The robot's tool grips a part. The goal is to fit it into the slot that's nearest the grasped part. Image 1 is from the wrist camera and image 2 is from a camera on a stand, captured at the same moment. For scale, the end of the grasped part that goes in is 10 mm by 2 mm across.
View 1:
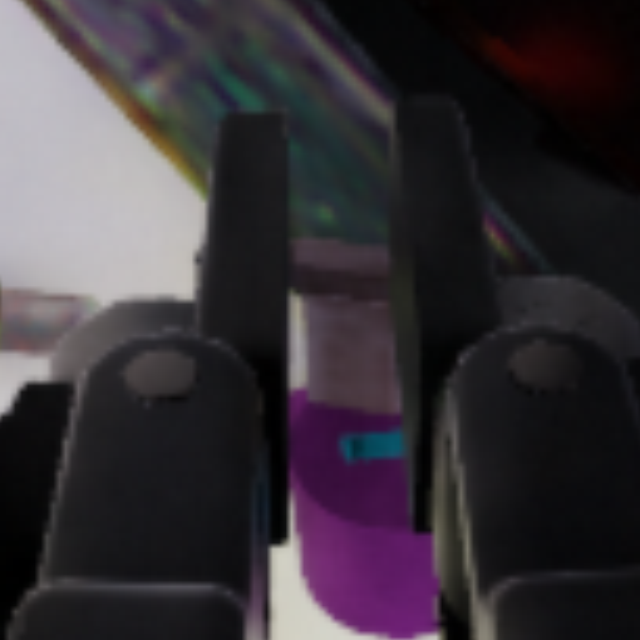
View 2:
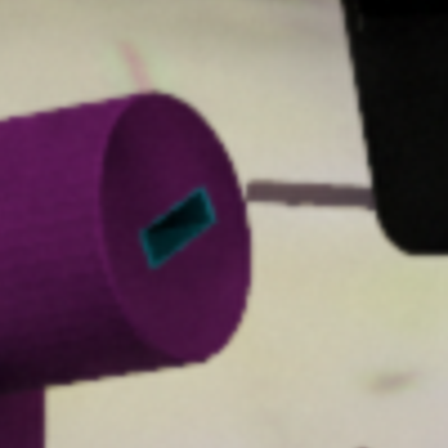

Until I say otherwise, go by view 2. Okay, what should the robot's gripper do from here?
Tilt the part's back end 11 degrees toward the top of the picture, pivoting on its leading end. Turn it 24 degrees anticlockwise, as seen from its back end. Move the part 1.5 mm toward the bottom of the picture and 4.7 mm nearer to the camera. Then slide it straight in.
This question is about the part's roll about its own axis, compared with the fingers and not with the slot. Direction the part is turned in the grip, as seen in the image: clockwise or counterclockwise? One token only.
clockwise
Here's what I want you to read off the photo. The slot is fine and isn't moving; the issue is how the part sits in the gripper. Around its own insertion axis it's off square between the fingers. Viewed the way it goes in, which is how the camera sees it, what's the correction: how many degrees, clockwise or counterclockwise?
19 degrees counterclockwise
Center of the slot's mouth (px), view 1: (398, 442)
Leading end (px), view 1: (353, 405)
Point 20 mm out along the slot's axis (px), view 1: (396, 321)
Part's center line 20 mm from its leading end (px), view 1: (348, 249)
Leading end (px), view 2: (273, 194)
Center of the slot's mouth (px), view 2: (177, 227)
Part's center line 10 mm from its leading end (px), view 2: (370, 199)
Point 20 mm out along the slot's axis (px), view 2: (366, 194)
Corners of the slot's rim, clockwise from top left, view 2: (143, 232), (200, 189), (211, 221), (154, 265)
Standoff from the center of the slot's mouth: 7.7 mm
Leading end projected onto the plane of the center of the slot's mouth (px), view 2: (202, 206)
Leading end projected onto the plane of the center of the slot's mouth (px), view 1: (355, 449)
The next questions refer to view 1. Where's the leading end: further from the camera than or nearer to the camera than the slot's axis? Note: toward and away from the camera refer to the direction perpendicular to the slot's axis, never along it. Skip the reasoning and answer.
Nearer
